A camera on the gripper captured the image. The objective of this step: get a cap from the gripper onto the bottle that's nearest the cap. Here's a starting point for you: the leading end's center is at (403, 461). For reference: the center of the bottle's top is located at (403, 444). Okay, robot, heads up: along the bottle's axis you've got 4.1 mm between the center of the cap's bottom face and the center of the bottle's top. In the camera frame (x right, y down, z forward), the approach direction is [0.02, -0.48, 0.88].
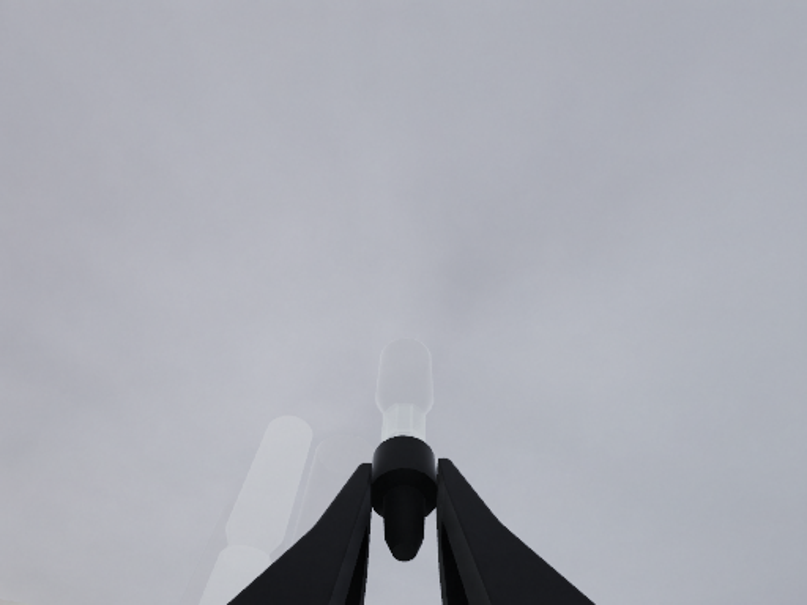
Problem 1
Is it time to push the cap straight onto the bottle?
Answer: Not yet. Swing the cap's tail end 9.8° away from the camera, pivoting on its leading end. Move the cap 2.4 mm toward the camera. Then guide it straight on.
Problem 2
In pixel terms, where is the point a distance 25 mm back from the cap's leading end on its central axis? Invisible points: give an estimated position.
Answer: (402, 536)
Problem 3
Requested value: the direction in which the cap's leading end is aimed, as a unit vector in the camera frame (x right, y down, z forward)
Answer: [0.01, -0.32, 0.95]
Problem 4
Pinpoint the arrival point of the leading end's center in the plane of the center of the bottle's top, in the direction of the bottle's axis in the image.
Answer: (403, 450)
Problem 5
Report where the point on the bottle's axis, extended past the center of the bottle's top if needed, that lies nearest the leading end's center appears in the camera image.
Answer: (402, 455)
